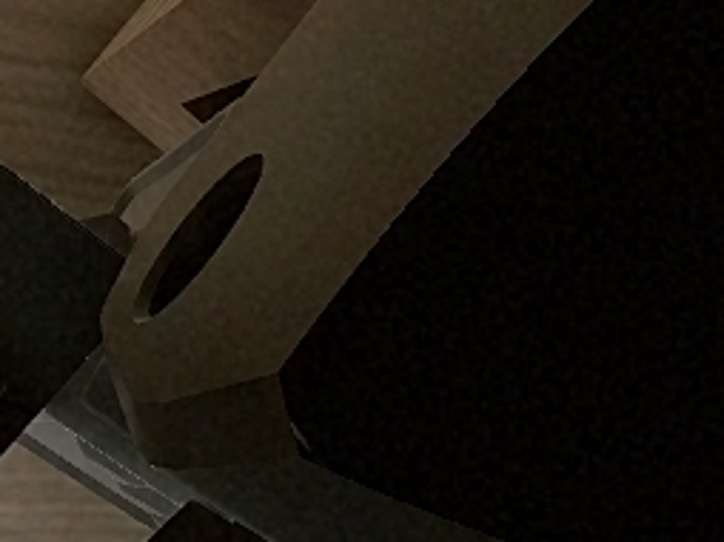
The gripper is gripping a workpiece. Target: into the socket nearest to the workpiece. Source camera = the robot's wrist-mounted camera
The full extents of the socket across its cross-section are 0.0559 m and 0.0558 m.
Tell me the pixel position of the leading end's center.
(304, 233)
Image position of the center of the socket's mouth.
(336, 190)
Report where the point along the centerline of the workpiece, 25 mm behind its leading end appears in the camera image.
(235, 350)
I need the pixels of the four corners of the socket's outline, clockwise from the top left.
(179, 104), (274, 68), (526, 294), (379, 272)
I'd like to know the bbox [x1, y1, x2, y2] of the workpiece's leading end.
[132, 86, 509, 335]
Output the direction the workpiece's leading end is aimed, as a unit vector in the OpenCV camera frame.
[0.47, -0.77, 0.44]
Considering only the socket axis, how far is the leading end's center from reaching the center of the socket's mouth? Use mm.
10.0 mm
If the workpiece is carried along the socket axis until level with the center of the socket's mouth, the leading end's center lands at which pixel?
(336, 188)
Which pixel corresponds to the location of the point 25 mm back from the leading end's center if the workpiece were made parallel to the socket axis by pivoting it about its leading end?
(220, 348)
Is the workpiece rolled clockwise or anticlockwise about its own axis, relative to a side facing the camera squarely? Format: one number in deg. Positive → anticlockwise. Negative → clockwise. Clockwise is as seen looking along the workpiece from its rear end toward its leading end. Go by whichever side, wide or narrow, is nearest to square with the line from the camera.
-18.0
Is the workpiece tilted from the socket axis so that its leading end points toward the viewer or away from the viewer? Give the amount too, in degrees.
13.3° away
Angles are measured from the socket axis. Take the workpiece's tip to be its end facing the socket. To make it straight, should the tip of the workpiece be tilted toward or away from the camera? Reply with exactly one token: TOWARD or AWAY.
TOWARD
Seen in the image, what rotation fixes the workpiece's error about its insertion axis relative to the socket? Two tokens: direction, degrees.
clockwise 2.3
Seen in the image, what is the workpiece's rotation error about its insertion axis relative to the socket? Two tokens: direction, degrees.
anticlockwise 2.3
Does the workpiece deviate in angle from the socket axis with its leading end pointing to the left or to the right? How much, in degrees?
5.2° left
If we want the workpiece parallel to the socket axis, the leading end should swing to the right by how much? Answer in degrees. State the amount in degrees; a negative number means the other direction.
5.2
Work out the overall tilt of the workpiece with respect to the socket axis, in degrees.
14.3
